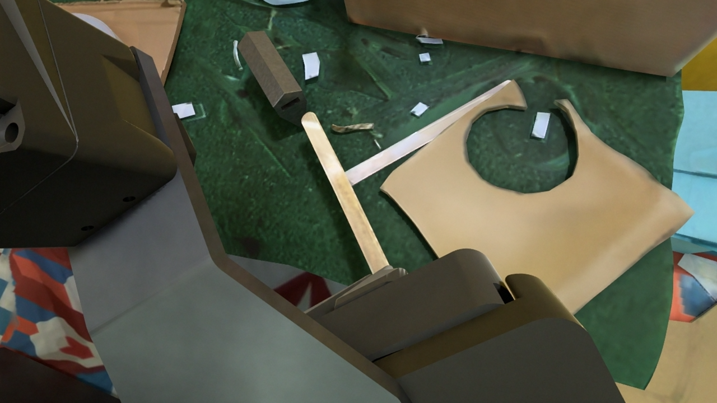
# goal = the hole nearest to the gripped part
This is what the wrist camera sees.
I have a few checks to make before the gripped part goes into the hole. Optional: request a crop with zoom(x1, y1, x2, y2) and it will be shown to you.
zoom(270, 60, 380, 170)
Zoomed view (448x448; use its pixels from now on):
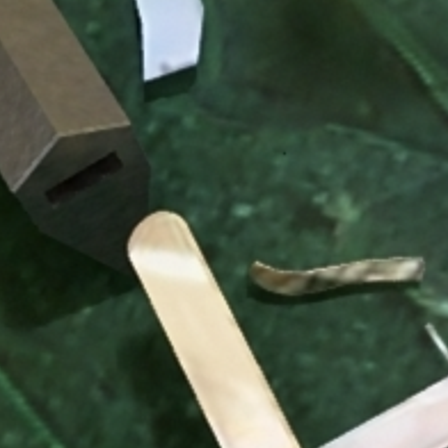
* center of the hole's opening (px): (84, 179)
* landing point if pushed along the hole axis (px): (114, 167)
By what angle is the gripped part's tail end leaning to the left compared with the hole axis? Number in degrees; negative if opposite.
6
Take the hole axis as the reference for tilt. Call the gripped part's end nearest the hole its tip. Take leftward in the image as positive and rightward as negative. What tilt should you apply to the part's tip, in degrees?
6°
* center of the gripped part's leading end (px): (148, 222)
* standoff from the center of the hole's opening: 10.4 mm
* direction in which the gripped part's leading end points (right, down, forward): [-0.42, -0.86, 0.30]
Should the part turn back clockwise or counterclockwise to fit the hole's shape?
clockwise
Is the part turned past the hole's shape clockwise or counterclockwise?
counterclockwise
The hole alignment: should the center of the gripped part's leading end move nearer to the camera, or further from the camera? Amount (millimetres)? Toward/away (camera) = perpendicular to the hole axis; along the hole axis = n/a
1.2 mm nearer
